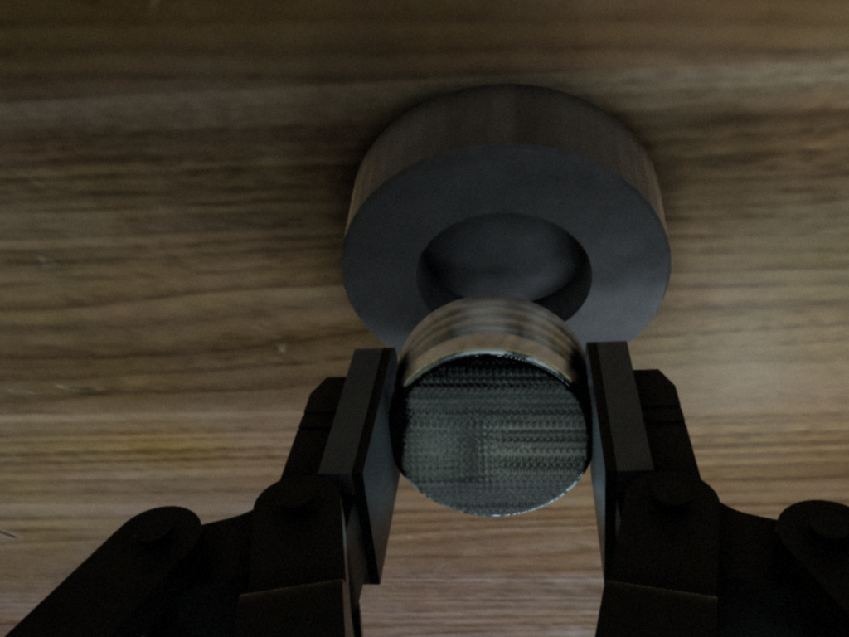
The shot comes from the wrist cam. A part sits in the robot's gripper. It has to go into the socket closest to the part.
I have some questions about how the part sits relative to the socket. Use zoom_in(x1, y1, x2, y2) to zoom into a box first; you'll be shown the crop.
zoom_in(230, 90, 730, 590)
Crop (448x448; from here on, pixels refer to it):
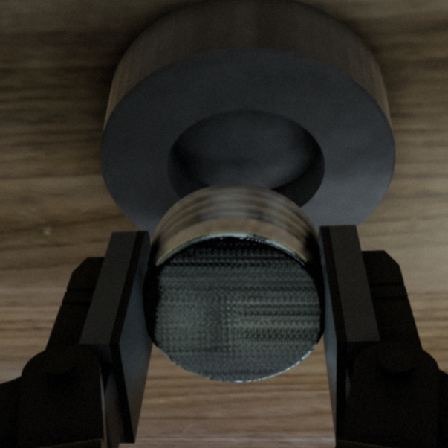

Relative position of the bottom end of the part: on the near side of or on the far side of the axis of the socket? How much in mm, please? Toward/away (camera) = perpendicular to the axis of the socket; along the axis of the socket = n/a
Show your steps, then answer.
Leading end at [235, 258], socket at [245, 170]
Gap along the axis ≈ 31.2 mm
Pushed straight in, it lands at [237, 154]
Its miss has a component of 15.6 px to the near side
Scale that way ≈ 3.12 px/mm
Offset = 15.6 / 3.12 = 5.0 mm
=> Near side, 5.0 mm

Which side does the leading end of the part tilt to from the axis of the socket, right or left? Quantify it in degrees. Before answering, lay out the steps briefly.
Leading end at [235, 258]
10 mm back along its center line: [234, 286]
If it were straight, that would be at [235, 297]
The difference has a component of 0.6 px left
At about 5.1 px/mm, that's 0.6 / 5.1 = 0.1 mm
Its rear end leans asin(0.1 / 10) = 1° that way, so its leading end points right
=> Right, 1°

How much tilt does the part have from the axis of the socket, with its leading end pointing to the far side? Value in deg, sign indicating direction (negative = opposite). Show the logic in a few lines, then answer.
If it were straight, the part would be seen about 50° from end-on
It's seen about 34° from end-on
Its rear end leans 50 - 34 = 16° to the near side, so its leading end points to the far side
=> 16

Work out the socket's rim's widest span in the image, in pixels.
157 px

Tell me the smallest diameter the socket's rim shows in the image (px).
113 px

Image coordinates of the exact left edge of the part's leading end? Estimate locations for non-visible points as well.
[151, 255]

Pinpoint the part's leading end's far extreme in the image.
[234, 325]

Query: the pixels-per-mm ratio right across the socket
4.3

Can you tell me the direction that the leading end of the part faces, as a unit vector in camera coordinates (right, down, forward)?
[0.09, -0.50, 0.86]
